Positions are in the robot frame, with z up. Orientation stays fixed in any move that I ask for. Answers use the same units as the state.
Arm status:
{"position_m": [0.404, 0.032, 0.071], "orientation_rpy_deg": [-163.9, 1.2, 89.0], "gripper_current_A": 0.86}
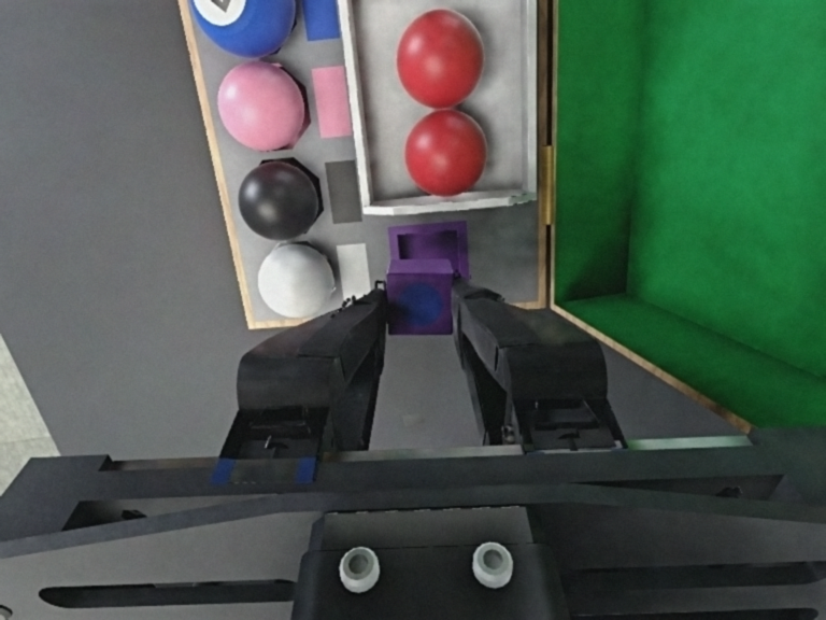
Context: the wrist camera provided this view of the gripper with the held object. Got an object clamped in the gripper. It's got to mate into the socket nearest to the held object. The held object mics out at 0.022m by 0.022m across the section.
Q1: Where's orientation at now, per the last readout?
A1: [-163.9, 1.2, 89.0]
